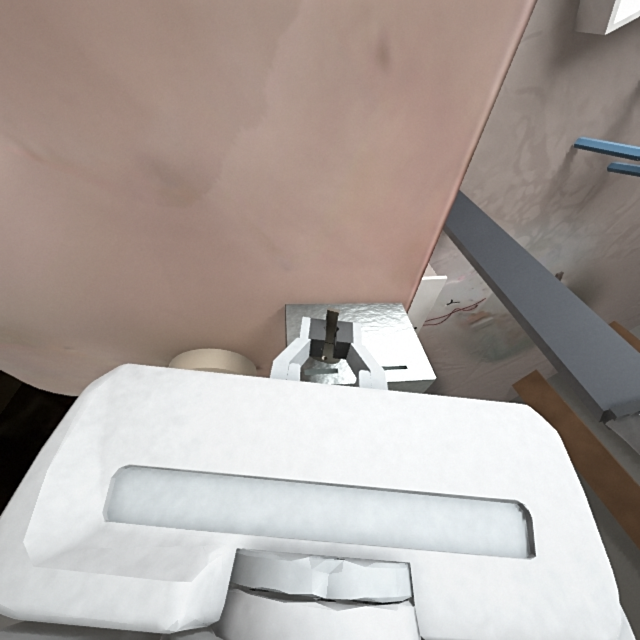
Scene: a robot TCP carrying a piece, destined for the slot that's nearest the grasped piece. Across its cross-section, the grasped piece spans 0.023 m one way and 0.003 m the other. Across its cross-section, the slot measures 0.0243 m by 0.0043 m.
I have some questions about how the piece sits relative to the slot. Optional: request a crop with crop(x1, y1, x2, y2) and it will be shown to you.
crop(270, 300, 370, 400)
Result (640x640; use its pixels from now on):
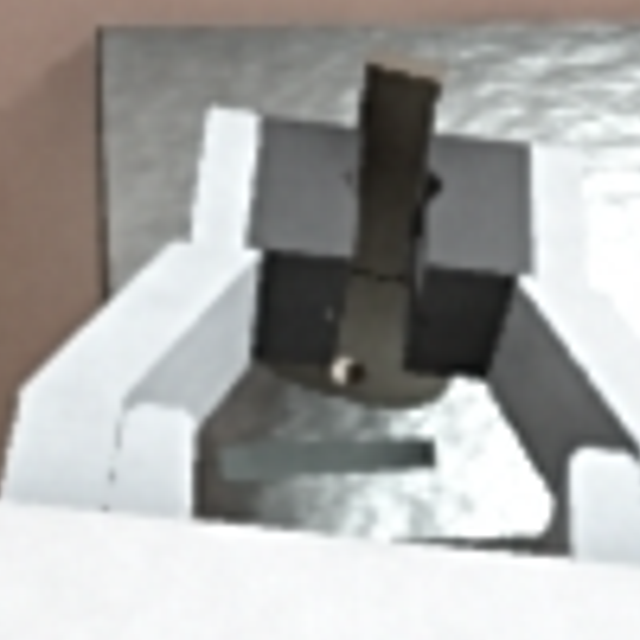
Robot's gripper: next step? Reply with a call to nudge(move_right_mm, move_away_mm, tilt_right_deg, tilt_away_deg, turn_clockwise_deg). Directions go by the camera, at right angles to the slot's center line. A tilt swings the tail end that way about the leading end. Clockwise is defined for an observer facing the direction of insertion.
nudge(0.1, -8.1, 1, 1, -21)
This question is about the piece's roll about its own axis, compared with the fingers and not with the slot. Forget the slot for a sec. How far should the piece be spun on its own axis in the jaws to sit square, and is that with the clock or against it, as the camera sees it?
10 degrees against the clock
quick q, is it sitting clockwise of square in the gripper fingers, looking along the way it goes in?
yes
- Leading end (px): (344, 388)
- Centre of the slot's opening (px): (330, 458)
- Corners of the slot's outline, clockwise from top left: (219, 446), (434, 436), (440, 469), (222, 480)
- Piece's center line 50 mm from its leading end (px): (401, 94)
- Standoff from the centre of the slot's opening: 1.9 mm
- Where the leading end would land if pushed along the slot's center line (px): (342, 397)
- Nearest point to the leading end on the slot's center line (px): (332, 449)
